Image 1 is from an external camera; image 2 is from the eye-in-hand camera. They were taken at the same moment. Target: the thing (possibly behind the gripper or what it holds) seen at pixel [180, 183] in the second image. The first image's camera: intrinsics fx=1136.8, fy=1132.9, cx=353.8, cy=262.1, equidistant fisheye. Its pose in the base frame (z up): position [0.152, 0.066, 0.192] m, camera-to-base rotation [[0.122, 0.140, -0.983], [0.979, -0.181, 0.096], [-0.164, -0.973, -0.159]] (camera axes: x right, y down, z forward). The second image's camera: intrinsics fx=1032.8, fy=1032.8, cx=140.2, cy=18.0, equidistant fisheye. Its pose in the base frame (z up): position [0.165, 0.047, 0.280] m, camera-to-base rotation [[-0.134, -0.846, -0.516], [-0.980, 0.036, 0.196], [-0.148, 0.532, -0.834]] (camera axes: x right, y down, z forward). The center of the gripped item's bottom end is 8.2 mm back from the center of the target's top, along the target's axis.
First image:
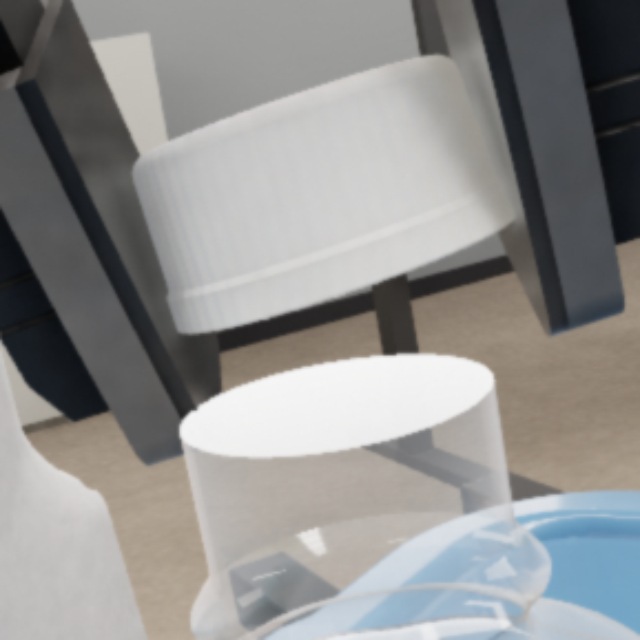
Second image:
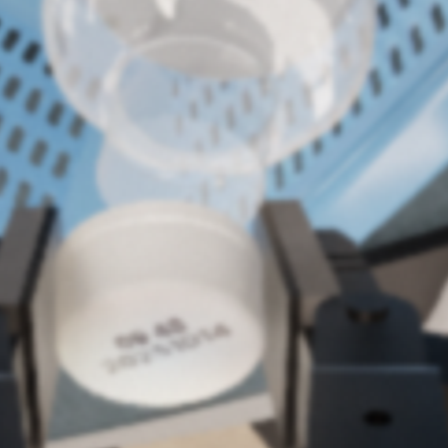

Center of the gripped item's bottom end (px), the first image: (346, 271)
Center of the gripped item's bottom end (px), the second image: (158, 271)
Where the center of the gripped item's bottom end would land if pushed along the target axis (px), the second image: (165, 232)
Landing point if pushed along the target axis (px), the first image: (362, 363)
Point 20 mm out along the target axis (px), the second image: (161, 282)
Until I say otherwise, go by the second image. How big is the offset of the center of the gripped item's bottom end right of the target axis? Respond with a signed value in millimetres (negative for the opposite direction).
-0.8
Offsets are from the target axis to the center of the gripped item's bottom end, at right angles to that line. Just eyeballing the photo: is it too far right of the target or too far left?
It's too far left.
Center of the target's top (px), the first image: (336, 400)
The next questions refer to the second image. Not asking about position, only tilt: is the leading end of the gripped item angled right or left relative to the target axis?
Left
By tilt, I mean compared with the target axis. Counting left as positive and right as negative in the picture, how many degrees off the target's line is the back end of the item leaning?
-10°
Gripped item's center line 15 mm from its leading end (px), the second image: (161, 353)
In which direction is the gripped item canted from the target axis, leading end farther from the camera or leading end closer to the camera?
Closer
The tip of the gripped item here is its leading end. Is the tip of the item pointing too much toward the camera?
Yes
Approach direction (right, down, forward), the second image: [0.15, -0.53, 0.83]
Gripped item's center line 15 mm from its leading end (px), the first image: (289, 105)
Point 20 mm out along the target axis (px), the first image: (291, 146)
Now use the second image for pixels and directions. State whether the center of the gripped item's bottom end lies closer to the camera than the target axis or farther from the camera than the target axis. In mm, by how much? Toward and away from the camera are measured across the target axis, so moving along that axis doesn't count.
Farther, 10.6 mm
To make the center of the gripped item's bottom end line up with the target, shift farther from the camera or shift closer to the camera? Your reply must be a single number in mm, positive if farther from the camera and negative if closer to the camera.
-10.6
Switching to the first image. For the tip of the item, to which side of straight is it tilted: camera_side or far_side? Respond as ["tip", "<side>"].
["tip", "camera_side"]
